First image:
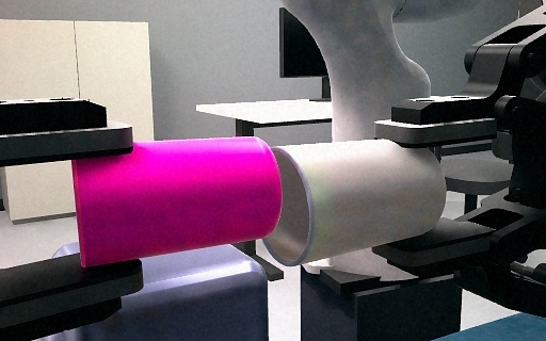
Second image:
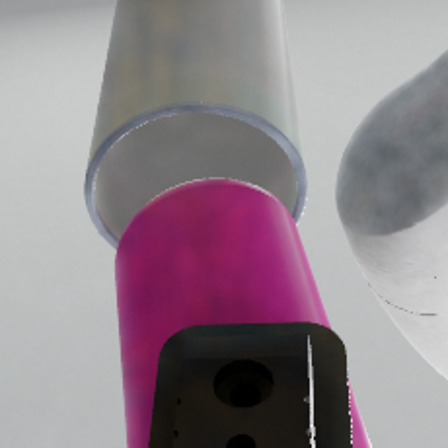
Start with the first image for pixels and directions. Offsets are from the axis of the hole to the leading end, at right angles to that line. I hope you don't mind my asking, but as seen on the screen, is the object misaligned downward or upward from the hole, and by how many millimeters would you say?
Upward, 6.5 mm
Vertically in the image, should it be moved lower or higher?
Lower
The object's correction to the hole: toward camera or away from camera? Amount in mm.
Away from camera, 1.4 mm.
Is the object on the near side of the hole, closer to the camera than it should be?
Yes
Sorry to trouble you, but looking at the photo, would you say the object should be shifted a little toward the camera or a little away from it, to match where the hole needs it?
away
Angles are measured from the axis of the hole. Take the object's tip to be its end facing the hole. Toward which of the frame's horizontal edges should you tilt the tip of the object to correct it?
Toward the top edge
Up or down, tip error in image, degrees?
Down 2°
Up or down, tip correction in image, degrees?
Up 2°
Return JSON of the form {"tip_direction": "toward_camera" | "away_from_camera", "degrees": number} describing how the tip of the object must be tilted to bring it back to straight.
{"tip_direction": "away_from_camera", "degrees": 9}
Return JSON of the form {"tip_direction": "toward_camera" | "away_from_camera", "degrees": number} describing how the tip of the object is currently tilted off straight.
{"tip_direction": "toward_camera", "degrees": 9}
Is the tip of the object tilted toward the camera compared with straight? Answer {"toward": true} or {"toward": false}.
{"toward": true}
